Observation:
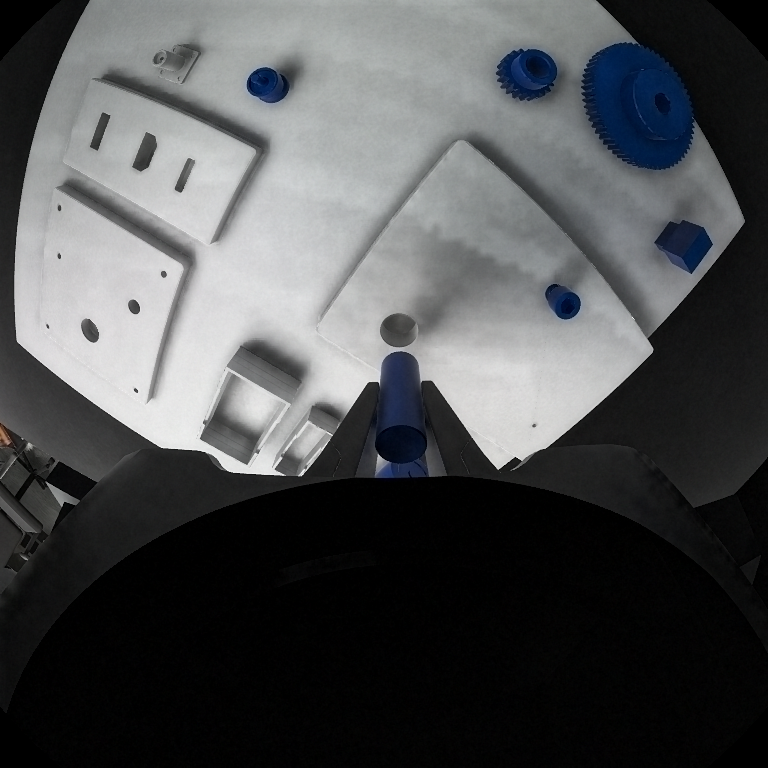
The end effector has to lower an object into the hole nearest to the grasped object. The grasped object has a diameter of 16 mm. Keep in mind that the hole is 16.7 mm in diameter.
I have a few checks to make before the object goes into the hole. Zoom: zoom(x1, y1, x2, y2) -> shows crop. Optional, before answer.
zoom(240, 240, 490, 490)
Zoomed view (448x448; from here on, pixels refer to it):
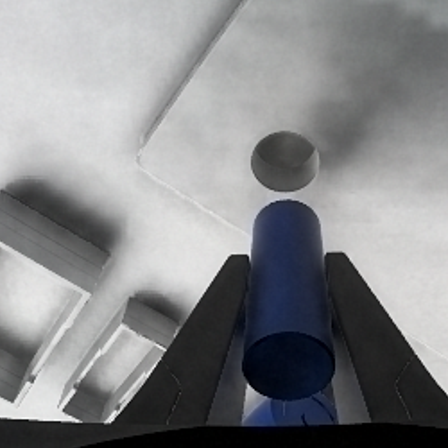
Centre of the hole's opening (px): [285, 162]
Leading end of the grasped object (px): [286, 228]
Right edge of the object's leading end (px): [320, 228]
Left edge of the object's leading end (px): [252, 229]
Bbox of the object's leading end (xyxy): [253, 198, 320, 257]
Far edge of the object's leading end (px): [286, 257]
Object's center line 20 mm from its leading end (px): [287, 275]
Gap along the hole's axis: 15 mm
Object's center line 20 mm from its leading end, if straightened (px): [287, 279]
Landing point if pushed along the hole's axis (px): [286, 197]

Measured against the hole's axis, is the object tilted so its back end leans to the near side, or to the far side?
Near side

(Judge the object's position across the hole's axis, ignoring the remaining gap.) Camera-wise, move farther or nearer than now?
Nearer

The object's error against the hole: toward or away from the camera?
Away
